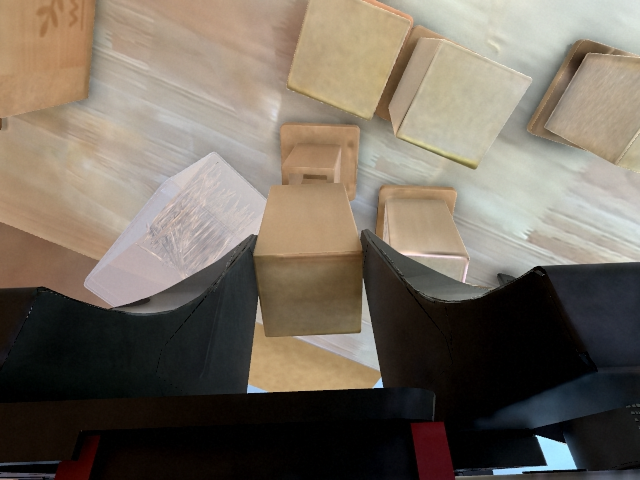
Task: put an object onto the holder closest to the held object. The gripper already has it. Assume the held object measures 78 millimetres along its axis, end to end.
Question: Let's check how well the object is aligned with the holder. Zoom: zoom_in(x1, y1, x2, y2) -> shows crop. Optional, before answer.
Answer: zoom_in(180, 90, 400, 310)
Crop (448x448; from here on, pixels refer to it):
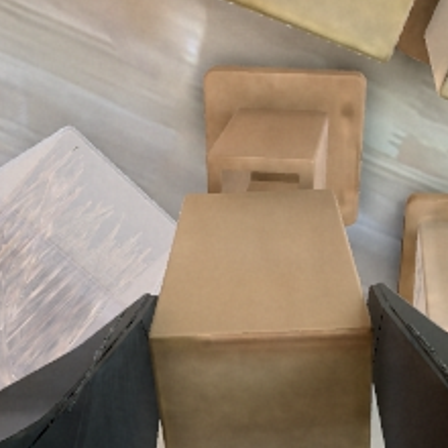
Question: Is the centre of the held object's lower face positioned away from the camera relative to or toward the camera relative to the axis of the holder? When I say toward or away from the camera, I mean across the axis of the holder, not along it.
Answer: Away
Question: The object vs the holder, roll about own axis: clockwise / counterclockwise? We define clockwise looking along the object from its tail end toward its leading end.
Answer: Counterclockwise
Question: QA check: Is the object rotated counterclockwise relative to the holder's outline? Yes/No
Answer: Yes
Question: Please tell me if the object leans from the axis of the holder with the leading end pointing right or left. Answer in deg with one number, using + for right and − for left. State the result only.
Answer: -8
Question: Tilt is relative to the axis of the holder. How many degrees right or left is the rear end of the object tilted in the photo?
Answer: 8° right.
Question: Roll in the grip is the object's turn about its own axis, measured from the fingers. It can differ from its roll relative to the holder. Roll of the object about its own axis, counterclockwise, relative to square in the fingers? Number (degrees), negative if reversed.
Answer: 0
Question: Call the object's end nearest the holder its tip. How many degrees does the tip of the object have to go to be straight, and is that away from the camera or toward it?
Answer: 5°, toward the camera
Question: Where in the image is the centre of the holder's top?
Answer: (260, 208)
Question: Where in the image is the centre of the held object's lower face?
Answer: (262, 259)
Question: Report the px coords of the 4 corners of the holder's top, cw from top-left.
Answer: (204, 153), (315, 159), (312, 259), (209, 252)
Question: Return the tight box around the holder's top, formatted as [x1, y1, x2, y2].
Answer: [204, 153, 315, 259]
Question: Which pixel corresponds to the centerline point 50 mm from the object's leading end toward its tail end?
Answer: (265, 349)
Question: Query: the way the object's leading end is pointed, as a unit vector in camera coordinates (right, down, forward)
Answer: [-0.04, -0.47, 0.88]
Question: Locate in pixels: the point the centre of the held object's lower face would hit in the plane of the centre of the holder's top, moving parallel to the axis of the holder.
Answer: (266, 249)
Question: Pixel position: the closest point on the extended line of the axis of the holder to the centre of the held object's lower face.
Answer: (256, 217)
